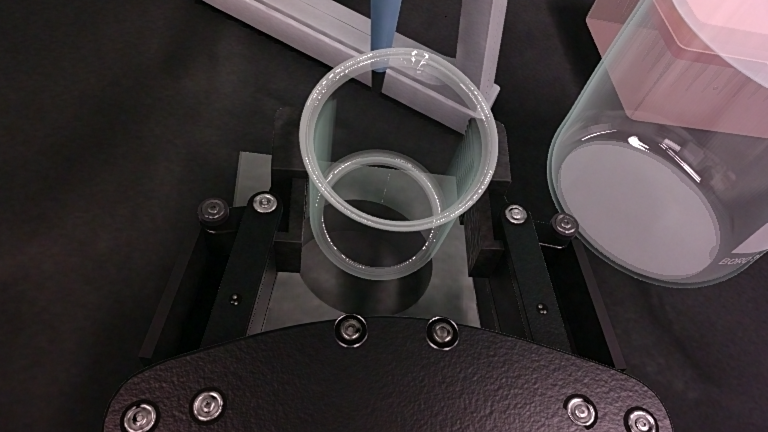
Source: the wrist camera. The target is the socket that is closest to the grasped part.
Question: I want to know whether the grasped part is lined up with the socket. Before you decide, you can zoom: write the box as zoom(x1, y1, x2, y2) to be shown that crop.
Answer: zoom(180, 42, 570, 432)
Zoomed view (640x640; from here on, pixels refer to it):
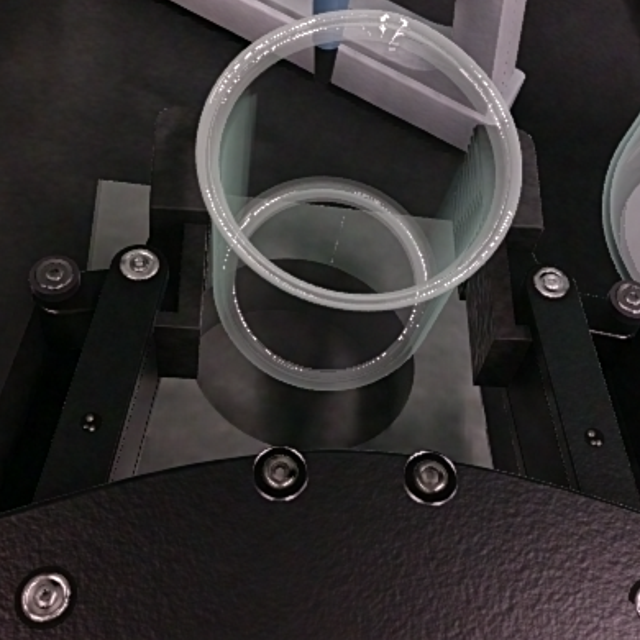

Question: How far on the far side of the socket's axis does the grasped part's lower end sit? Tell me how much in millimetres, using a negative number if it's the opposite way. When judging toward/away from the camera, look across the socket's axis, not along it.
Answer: 7.7

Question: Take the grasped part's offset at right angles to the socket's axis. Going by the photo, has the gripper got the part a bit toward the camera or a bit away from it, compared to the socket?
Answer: A bit away from the camera, 7.7 mm.

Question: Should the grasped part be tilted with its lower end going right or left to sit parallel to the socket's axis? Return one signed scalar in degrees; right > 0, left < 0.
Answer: -1

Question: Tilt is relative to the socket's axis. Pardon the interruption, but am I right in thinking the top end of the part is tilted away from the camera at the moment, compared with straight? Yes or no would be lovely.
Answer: No

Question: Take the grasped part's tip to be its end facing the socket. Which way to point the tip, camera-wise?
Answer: Toward the camera.
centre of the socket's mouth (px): (303,349)
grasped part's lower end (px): (325,284)
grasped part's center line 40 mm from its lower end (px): (354,179)
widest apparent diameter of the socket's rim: 231 px
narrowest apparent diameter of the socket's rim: 188 px
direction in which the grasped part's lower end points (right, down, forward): [-0.10, 0.33, 0.94]
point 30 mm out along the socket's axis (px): (345,231)
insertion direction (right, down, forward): [-0.22, 0.60, 0.77]
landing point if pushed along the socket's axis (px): (315,313)
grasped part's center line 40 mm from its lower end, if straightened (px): (391,102)
